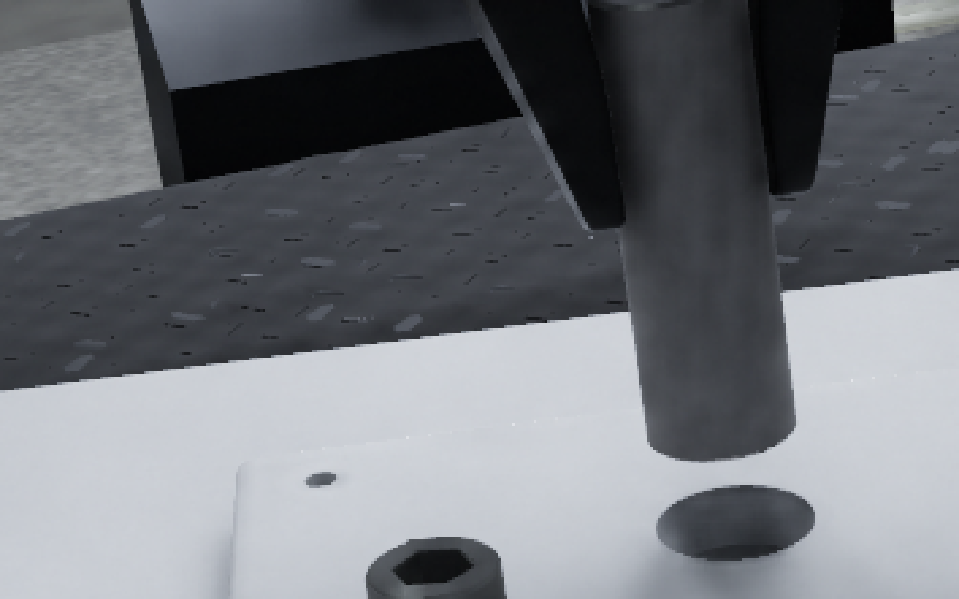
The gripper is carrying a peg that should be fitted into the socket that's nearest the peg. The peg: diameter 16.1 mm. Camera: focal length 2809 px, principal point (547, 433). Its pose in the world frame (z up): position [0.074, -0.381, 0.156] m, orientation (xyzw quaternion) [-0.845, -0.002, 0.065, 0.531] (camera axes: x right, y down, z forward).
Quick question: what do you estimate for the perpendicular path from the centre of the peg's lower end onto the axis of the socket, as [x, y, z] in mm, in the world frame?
[0.6, -0.3, 0.0]
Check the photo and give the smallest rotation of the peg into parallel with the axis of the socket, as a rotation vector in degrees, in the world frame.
[4, 2, 0]
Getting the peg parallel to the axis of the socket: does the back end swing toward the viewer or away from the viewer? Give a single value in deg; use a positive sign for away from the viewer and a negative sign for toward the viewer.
-3.9
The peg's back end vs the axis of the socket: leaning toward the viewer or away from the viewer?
Away
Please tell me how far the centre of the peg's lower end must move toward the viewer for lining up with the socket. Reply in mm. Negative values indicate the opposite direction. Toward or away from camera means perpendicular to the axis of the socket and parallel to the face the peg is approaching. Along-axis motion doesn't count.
0.3
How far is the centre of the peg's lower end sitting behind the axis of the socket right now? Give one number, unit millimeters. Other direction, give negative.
0.3
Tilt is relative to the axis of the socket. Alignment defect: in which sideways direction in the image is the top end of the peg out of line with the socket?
Left
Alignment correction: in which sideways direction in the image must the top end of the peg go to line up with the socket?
Right
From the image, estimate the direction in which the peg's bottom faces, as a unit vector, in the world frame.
[0.04, -0.07, -1.00]
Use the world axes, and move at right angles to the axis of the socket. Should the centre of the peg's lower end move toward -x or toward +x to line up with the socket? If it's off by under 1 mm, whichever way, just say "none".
none
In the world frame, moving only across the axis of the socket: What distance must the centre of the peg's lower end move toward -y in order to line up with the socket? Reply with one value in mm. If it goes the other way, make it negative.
0.3
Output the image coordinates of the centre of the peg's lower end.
(722, 434)
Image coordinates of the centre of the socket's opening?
(735, 521)
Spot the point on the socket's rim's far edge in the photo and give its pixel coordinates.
(732, 485)
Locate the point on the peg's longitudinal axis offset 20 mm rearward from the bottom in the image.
(699, 258)
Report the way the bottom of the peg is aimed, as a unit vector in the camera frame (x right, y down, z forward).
[0.14, 0.92, 0.36]
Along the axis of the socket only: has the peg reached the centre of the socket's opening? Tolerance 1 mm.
No
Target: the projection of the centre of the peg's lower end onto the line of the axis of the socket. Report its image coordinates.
(727, 435)
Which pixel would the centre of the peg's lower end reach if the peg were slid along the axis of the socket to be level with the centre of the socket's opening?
(730, 520)
